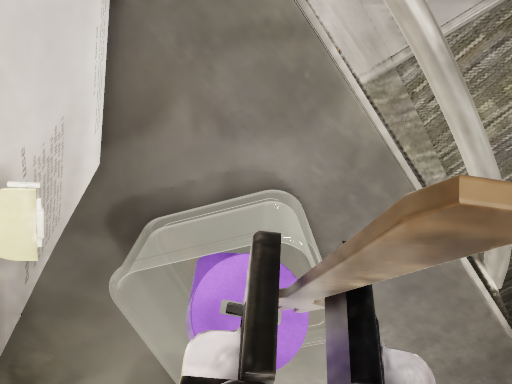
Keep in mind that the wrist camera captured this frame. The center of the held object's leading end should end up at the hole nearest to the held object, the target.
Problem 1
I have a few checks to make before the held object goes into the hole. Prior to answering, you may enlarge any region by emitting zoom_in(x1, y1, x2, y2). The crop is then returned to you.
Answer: zoom_in(150, 150, 370, 370)
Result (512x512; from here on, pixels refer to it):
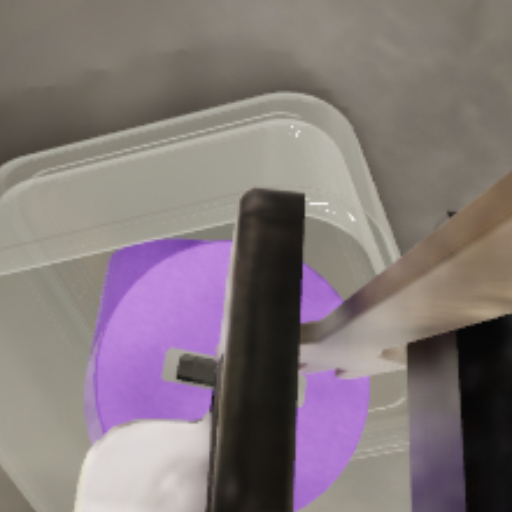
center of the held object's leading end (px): (283, 362)
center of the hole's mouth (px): (235, 377)
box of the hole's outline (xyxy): [175, 352, 293, 402]
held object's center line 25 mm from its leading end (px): (304, 353)
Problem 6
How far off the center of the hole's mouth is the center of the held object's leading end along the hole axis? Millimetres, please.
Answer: Hard to tell when looking along the axis: about 62 to 92 mm. A side view would help.
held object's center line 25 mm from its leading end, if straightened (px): (318, 342)
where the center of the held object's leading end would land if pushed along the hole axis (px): (211, 404)
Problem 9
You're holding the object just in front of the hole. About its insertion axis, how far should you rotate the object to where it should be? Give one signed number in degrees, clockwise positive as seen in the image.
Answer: +3°
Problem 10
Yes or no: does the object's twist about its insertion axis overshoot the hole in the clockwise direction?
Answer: No
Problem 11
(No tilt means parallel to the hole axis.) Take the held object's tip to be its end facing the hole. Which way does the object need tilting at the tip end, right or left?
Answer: Left
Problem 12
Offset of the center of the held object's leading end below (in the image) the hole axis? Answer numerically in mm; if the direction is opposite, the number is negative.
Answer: 6.5
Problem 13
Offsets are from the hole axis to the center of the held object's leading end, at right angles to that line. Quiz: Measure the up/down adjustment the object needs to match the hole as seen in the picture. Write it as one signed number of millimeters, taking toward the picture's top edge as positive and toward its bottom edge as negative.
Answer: +6.5 mm
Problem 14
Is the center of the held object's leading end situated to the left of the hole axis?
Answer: yes
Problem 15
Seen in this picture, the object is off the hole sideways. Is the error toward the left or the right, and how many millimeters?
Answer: Toward the left, 5.8 mm
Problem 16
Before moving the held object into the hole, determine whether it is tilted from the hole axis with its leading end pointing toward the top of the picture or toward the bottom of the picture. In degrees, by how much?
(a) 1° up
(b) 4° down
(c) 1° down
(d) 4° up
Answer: d
